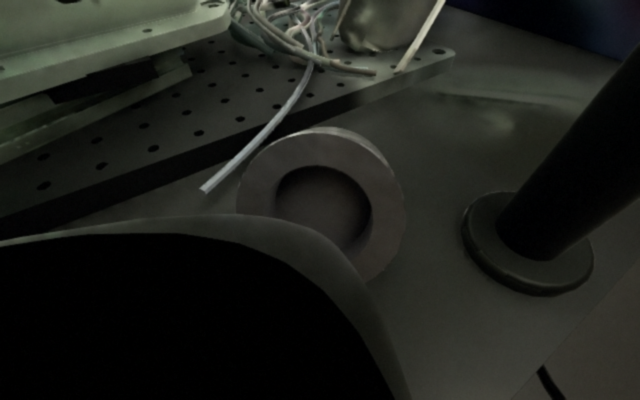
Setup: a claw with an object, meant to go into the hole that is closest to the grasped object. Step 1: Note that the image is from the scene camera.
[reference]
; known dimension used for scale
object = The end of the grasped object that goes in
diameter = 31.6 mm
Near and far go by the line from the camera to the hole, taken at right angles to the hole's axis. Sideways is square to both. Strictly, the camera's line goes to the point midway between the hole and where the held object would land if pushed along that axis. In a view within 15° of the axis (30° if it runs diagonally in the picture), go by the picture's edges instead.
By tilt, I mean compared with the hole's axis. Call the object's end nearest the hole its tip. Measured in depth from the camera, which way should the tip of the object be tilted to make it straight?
Toward the camera
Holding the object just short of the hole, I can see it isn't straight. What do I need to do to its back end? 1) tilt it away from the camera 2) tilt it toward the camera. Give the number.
1
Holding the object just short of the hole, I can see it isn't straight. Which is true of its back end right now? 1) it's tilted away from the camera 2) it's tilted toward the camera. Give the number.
2
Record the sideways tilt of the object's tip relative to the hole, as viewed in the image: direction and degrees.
Right, 6°
